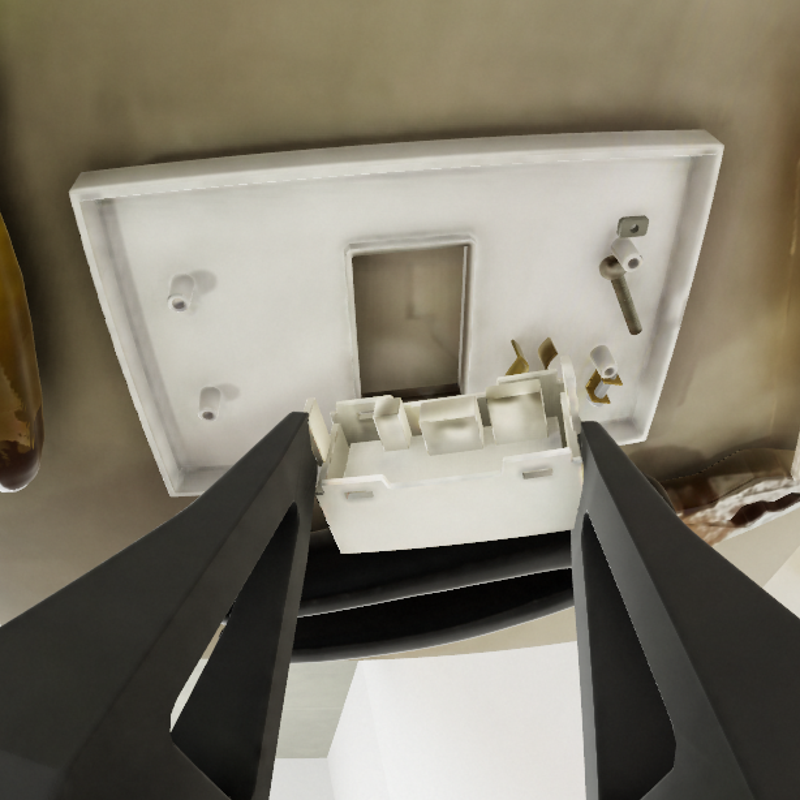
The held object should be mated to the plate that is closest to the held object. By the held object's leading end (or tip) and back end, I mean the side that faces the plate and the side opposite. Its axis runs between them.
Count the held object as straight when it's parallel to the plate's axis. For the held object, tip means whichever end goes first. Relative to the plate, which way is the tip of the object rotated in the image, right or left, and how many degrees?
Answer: Right, 11 degrees
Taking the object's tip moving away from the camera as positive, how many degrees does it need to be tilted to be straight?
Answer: -11°
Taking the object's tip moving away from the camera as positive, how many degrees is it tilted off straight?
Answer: 11°
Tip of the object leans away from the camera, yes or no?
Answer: Yes
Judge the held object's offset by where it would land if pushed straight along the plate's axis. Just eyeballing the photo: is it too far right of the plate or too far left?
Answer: It's too far right.
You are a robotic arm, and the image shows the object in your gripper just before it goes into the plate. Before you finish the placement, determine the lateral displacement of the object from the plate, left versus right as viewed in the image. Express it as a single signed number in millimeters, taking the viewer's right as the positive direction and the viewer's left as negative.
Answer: +3.5 mm
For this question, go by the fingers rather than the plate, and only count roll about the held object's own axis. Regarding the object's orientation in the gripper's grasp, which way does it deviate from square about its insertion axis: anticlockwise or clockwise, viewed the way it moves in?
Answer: Anticlockwise
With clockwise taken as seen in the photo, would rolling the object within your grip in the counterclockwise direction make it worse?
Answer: Yes
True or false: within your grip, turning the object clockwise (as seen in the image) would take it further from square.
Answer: False
